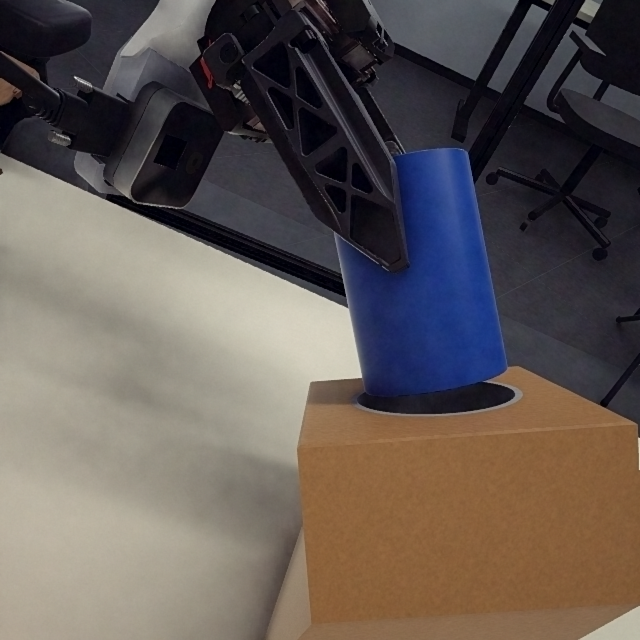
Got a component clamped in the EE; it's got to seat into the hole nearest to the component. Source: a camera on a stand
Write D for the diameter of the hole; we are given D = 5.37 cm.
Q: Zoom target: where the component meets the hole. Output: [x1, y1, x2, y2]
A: [300, 170, 640, 510]
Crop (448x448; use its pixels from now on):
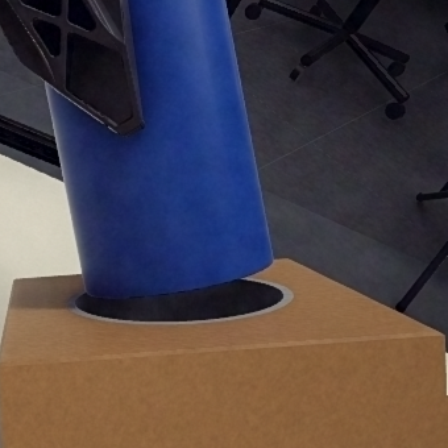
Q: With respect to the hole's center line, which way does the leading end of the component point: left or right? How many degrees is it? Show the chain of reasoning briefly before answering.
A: Leading end at x=177, y=275
50 mm back along its center line: x=142, y=91
If it were straight, that would be at x=165, y=87
The difference has a component of 23.2 px left
At about 3.84 px/mm, that's 23.2 / 3.84 = 6.0 mm
Its rear end leans asin(6.0 / 50) = 7° that way, so its leading end points right
Answer: Right, 7°
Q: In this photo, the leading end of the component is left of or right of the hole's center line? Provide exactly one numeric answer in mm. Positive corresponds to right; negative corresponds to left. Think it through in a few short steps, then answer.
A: Leading end at x=177, y=275, hole at x=176, y=296
Gap along the axis ≈ 5.1 mm
Pushed straight in, it lands at x=178, y=293
Its miss has a component of 2.1 px right
Scale that way ≈ 3.82 px/mm
Offset = 2.1 / 3.82 = 0.5 mm
Answer: 0.5
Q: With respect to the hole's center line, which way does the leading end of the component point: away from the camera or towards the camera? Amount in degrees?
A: Towards, 1°
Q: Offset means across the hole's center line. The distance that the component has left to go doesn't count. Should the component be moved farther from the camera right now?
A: No
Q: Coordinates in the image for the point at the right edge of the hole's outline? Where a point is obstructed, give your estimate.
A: x=282, y=292
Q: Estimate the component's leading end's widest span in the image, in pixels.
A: 191 px
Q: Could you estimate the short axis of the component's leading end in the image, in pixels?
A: 32 px
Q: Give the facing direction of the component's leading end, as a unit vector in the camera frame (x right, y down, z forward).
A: [0.19, 0.98, 0.03]
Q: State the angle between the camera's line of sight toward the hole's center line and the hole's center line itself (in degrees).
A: 78°
